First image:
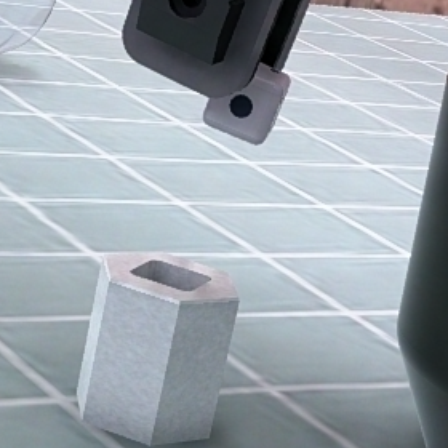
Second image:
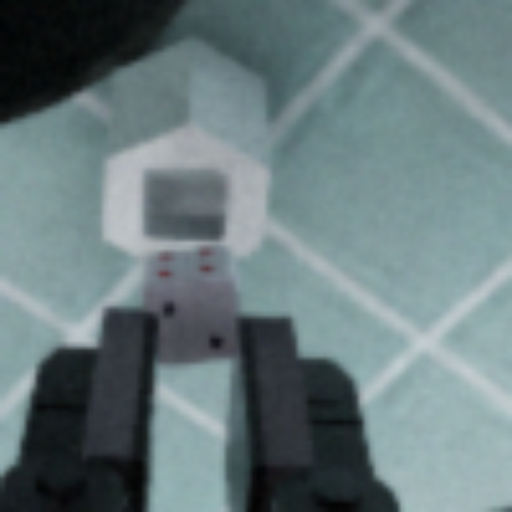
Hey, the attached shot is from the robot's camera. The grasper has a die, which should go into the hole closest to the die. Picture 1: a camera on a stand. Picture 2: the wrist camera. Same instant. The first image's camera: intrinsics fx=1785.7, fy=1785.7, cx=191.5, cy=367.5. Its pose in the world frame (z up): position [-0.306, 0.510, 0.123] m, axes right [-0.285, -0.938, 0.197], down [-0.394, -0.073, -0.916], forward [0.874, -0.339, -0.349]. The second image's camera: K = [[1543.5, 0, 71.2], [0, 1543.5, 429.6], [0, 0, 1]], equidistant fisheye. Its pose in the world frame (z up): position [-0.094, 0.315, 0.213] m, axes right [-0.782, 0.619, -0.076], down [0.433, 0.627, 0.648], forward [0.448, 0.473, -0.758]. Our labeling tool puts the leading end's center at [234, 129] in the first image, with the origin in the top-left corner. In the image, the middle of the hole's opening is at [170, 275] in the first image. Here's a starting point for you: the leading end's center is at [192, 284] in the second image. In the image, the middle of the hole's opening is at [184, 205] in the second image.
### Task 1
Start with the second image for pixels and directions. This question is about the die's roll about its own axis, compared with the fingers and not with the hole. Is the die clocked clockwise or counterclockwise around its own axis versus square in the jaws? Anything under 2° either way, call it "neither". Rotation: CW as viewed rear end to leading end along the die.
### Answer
counterclockwise
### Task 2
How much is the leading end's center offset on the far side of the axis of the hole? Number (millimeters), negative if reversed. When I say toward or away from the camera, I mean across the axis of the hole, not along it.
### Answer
-6.3
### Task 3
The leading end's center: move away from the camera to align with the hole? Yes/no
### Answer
yes
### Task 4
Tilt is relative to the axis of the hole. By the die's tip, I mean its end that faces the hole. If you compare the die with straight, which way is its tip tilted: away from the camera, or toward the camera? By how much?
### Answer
Away from the camera, 9.5 degrees
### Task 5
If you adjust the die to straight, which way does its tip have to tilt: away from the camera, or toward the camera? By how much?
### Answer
Toward the camera, 9.5 degrees
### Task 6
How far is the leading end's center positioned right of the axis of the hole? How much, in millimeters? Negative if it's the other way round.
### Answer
+1.3
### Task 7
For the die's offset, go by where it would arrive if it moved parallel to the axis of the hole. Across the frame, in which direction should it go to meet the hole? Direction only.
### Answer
left
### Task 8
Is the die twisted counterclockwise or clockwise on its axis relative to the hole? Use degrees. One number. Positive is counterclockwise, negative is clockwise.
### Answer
+11.5
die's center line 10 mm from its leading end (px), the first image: [256, 75]
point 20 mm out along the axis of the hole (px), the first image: [193, 167]
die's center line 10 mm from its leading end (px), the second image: [192, 320]
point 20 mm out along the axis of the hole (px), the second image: [182, 285]
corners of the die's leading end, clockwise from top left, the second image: [140, 248], [231, 237], [243, 319], [154, 329]
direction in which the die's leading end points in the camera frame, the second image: [0.07, -0.51, 0.86]
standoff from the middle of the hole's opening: 28.6 mm
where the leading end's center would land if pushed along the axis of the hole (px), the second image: [195, 167]
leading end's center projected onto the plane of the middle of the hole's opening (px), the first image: [201, 287]
